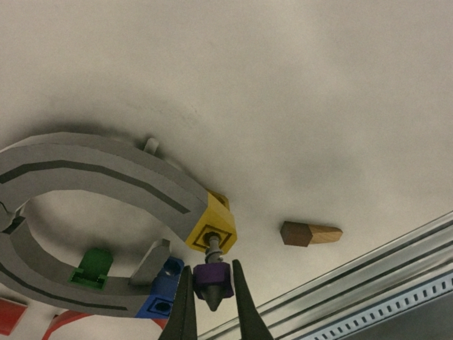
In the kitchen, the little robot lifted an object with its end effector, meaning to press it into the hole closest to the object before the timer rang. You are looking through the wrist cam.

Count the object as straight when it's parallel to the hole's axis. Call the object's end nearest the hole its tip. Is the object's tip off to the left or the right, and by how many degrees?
The right, 3°

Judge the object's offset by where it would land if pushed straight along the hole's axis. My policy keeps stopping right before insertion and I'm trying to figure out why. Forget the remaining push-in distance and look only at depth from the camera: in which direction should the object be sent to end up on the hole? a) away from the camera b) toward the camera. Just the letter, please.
a

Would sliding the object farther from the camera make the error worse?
No

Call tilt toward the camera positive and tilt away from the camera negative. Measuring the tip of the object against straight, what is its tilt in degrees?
+10°

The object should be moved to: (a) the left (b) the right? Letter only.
a

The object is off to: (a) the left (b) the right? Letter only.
b

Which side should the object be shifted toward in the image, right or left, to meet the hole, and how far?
Left, 2 mm
